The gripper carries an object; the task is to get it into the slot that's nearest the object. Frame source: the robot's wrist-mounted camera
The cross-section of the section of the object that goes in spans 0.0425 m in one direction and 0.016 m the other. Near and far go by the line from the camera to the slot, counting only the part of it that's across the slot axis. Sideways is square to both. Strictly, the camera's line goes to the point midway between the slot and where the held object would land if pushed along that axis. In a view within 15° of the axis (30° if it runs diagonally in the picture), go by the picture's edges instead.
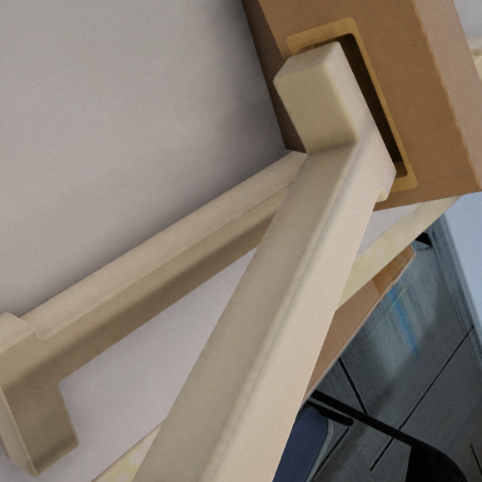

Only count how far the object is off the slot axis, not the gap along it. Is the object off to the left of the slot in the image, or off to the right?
It's off to the left.
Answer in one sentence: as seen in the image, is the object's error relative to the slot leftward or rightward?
Its error is leftward.
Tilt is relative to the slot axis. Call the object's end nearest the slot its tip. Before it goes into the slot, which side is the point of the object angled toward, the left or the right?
It's angled toward the left.
